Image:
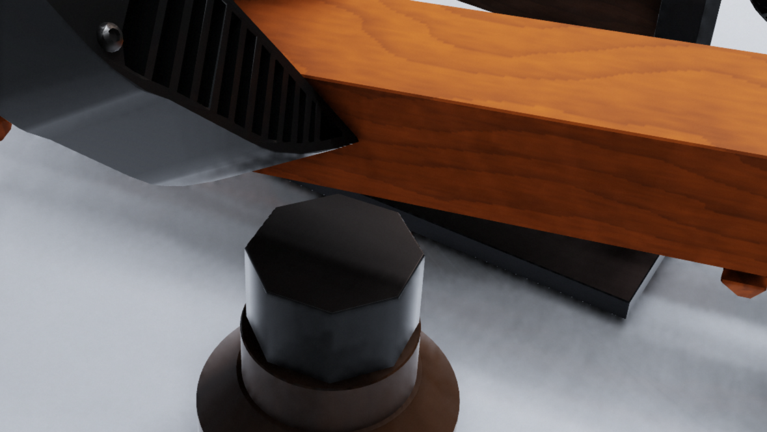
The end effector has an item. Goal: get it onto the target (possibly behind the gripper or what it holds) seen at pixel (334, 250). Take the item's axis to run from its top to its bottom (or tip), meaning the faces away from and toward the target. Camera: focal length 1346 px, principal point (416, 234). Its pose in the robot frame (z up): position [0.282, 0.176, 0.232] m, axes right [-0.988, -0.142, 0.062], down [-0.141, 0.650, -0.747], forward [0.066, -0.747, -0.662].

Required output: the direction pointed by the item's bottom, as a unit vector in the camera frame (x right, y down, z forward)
[0.12, 0.65, 0.75]
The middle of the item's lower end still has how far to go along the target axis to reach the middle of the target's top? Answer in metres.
0.0093 m
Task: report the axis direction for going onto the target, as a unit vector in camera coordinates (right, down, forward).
[-0.06, 0.75, 0.66]
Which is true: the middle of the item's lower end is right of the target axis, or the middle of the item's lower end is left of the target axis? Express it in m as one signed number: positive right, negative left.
0.0004
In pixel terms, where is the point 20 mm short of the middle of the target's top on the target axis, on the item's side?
(337, 163)
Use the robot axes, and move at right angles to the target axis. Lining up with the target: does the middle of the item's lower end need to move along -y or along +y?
+y
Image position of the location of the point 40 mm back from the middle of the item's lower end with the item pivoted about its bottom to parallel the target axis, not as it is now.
(343, 9)
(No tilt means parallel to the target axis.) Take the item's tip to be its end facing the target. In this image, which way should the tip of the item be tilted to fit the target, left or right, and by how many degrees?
Left, 11 degrees
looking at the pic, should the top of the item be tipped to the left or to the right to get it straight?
right
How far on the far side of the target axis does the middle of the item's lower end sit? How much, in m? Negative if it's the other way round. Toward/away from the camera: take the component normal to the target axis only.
0.0017
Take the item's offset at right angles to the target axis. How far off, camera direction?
1.7 mm too far from the camera.
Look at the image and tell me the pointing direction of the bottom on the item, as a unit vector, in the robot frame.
[-0.16, -0.15, -0.97]
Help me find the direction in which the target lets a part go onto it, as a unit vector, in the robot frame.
[0.00, 0.00, -1.00]
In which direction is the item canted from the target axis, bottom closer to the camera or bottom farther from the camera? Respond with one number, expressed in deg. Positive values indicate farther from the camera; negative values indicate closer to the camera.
7
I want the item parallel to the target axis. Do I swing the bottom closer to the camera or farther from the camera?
Closer
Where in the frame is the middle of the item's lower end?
(337, 204)
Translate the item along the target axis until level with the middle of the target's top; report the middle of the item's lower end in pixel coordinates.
(336, 243)
